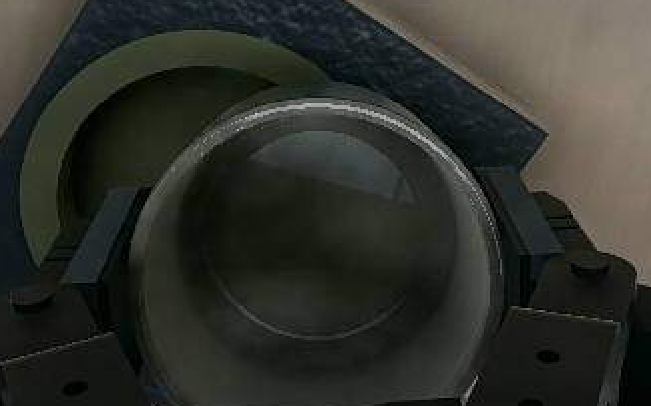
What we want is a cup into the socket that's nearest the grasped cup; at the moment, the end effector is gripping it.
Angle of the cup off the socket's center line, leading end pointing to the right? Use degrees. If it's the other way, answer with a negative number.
2.2
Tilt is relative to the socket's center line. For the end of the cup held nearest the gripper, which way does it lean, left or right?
left
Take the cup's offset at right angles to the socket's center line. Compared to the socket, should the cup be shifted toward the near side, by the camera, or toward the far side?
Toward the far side, 3 mm.
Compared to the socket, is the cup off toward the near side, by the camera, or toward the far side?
Toward the near side, 3 mm.
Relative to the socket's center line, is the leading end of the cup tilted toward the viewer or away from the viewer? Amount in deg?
away, 12.2 degrees
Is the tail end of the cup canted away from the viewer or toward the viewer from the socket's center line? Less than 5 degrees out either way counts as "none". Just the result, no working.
toward
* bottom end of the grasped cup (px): x=317, y=225
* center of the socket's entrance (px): x=206, y=206
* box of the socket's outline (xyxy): [56, 66, 352, 334]
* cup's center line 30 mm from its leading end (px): x=317, y=269
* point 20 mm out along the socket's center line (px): x=197, y=253
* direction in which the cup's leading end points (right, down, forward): [-0.06, -0.09, 0.99]
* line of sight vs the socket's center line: 24.9 degrees
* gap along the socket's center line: 12 mm
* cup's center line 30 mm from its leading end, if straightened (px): x=321, y=308
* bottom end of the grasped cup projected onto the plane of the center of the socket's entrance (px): x=316, y=199
